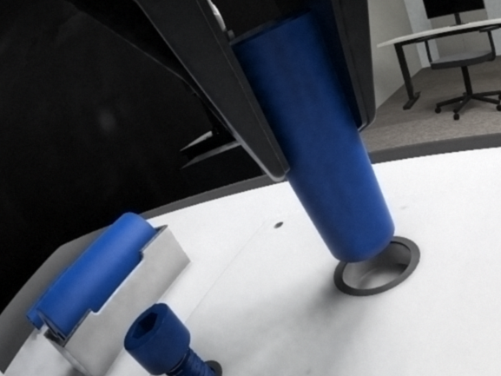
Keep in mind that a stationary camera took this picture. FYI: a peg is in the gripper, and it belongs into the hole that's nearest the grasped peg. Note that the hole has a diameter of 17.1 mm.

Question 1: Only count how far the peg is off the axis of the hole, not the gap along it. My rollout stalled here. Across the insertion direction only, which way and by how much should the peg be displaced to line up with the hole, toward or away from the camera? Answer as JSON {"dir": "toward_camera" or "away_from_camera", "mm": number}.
{"dir": "toward_camera", "mm": 2.2}

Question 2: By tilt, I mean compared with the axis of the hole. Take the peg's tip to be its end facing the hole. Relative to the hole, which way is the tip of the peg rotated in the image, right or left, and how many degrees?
Right, 3 degrees

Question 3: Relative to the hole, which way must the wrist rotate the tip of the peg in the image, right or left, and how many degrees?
Left, 3 degrees

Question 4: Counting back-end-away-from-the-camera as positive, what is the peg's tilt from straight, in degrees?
-11 degrees

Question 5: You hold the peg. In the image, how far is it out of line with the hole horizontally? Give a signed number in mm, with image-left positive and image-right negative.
+0.6 mm
